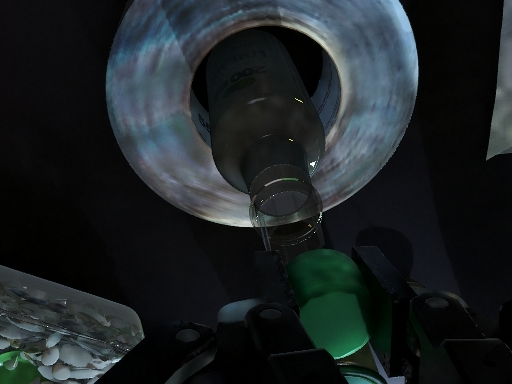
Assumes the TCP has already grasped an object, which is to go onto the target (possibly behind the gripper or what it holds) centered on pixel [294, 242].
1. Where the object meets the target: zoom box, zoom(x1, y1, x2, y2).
zoom(230, 160, 420, 350)
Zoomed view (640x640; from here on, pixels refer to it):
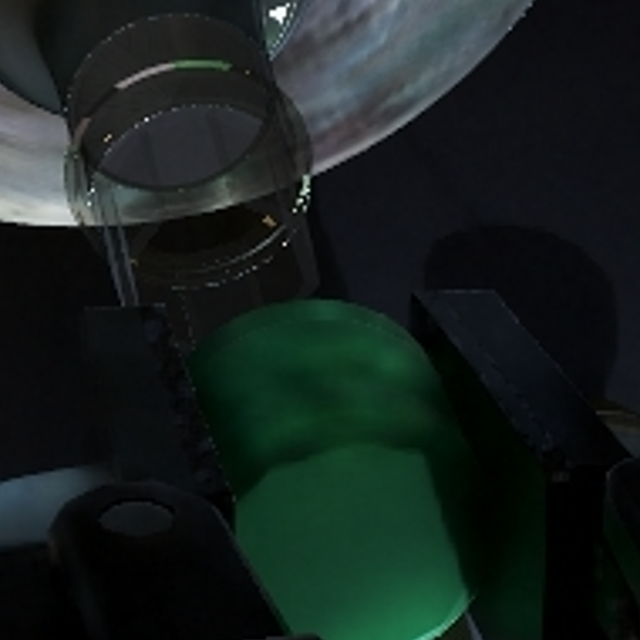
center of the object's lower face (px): (297, 420)
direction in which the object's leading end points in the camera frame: [-0.11, -0.45, 0.89]
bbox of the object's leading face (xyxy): [154, 297, 439, 534]
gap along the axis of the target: 20.3 mm
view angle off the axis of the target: 38°
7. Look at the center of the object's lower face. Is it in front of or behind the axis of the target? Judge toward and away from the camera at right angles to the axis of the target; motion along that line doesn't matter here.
behind
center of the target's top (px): (216, 277)
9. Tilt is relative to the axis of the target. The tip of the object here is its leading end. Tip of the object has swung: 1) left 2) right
1
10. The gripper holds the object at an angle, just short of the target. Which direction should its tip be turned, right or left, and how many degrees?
Right, 2 degrees
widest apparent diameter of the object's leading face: 290 px
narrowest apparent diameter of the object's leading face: 232 px
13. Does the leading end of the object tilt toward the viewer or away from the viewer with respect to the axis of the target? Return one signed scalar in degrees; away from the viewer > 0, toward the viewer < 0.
+5
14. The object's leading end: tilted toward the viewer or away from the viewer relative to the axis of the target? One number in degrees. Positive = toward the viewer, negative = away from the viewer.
-5
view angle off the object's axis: 38°
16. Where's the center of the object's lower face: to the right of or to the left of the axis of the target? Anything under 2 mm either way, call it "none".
right
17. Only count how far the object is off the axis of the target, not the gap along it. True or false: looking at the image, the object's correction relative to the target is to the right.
False
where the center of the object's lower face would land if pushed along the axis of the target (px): (256, 278)
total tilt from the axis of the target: 6°
